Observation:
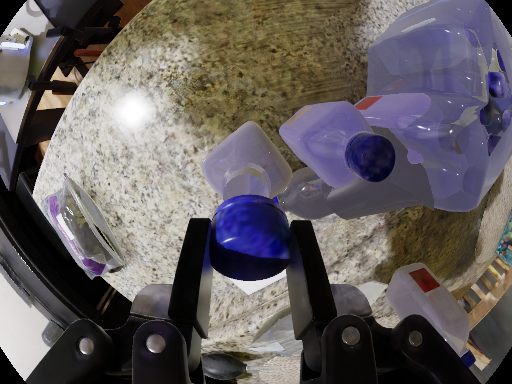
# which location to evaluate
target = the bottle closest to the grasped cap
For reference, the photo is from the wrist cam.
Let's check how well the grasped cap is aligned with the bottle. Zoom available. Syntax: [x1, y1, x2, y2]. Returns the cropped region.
[140, 140, 310, 310]
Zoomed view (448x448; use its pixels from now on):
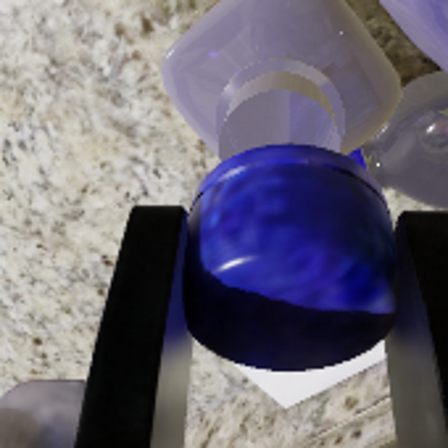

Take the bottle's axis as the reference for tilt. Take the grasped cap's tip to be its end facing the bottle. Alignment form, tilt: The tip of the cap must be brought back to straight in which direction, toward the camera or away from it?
The tip must be brought back 15° away from the camera.

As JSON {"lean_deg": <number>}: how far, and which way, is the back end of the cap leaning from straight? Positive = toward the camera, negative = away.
{"lean_deg": -15}

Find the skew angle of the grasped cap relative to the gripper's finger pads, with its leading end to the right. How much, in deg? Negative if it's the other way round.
1

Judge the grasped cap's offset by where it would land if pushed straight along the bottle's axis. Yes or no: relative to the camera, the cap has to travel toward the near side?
No

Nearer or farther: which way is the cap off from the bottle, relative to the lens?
Nearer
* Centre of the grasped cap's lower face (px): [289, 223]
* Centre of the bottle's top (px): [279, 148]
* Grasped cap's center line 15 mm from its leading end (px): [289, 301]
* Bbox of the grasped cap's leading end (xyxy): [189, 143, 388, 284]
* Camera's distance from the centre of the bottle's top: 11.6 cm
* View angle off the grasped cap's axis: 45°
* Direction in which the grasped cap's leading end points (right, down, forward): [-0.03, -0.59, 0.81]
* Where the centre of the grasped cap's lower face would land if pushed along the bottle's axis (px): [287, 140]
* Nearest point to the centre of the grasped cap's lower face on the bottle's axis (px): [278, 233]
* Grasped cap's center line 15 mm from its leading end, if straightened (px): [290, 280]
